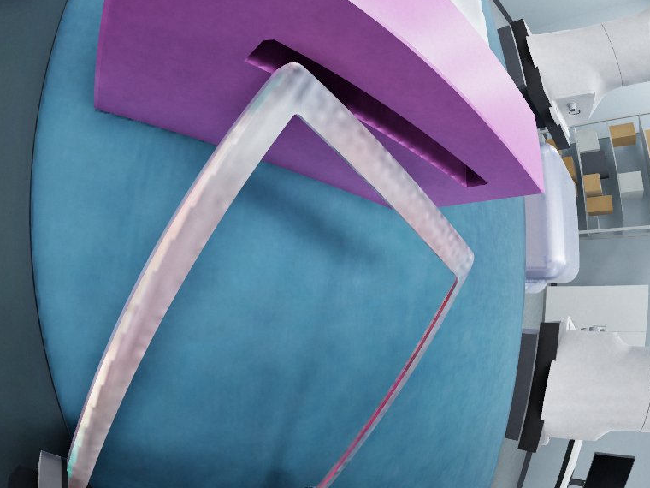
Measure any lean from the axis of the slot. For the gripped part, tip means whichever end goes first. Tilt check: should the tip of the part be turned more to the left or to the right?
left
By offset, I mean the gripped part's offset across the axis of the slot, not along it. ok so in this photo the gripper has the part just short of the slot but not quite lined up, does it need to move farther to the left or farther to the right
farther to the left
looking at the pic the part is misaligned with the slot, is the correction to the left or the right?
to the left
